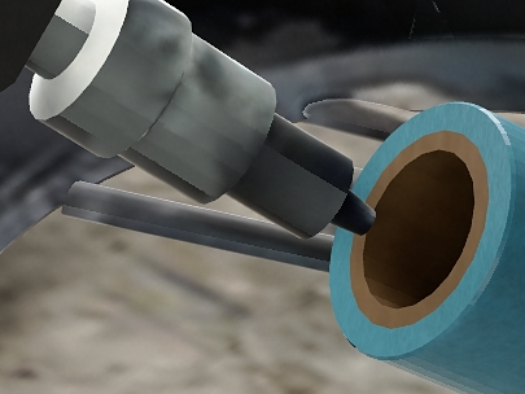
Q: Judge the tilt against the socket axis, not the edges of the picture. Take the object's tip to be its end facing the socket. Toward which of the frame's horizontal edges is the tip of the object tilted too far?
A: Toward the bottom edge
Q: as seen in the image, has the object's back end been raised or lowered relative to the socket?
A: it's been raised.
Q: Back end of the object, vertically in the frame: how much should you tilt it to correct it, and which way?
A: 7°, down
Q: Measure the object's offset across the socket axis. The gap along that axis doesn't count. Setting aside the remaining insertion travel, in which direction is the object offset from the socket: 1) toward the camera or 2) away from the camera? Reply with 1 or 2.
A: 2
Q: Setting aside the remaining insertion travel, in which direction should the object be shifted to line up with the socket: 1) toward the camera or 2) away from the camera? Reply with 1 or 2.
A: 1
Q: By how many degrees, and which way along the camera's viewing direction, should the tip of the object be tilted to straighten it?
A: 7° away from the camera
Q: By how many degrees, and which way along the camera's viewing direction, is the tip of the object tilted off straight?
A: 7° toward the camera
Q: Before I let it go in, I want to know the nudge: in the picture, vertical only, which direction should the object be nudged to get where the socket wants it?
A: Up
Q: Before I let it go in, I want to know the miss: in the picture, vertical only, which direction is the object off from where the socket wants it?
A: Down
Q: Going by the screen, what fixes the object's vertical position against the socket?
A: Bring it higher
